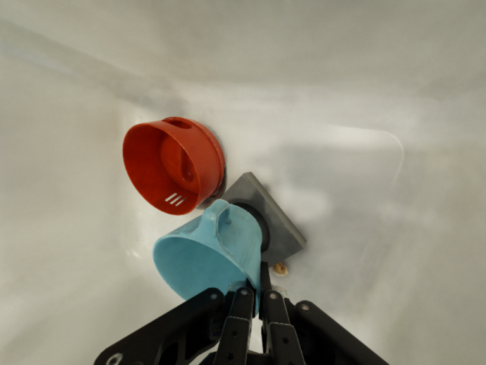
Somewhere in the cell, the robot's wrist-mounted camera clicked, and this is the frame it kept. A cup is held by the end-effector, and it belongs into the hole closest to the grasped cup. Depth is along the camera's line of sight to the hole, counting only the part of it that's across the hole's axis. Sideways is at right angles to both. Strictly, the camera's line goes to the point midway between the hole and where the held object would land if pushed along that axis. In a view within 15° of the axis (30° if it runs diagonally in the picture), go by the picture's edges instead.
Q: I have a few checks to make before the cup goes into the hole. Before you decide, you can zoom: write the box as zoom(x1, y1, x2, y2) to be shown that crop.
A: zoom(140, 170, 290, 320)
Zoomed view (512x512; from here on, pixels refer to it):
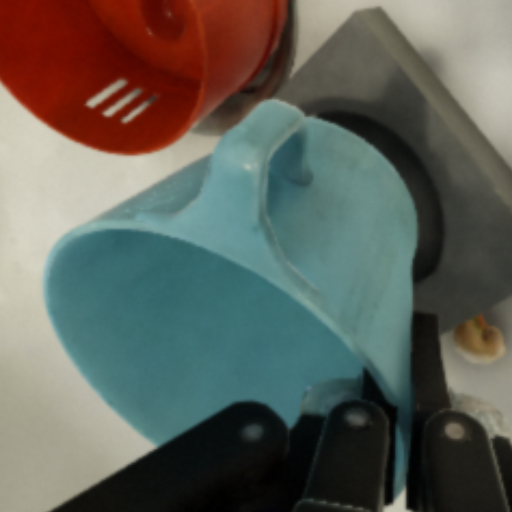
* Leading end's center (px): [319, 198]
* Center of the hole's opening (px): [349, 209]
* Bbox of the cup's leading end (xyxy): [231, 113, 417, 273]
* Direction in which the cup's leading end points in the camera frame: [0.35, -0.44, 0.83]
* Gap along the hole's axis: 20.1 mm
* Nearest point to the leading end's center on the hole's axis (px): [319, 232]
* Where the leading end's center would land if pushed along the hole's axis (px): [349, 177]
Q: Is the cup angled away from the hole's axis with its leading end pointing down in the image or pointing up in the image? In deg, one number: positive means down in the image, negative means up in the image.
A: -19
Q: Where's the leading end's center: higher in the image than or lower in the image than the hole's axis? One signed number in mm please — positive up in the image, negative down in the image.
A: 9.0
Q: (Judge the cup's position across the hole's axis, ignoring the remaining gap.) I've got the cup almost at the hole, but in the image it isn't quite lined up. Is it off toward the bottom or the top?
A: top
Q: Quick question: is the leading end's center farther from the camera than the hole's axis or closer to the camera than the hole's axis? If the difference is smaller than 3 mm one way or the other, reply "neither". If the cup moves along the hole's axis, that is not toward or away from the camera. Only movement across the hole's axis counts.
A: Closer
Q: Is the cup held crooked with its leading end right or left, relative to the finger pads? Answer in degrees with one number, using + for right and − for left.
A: 14
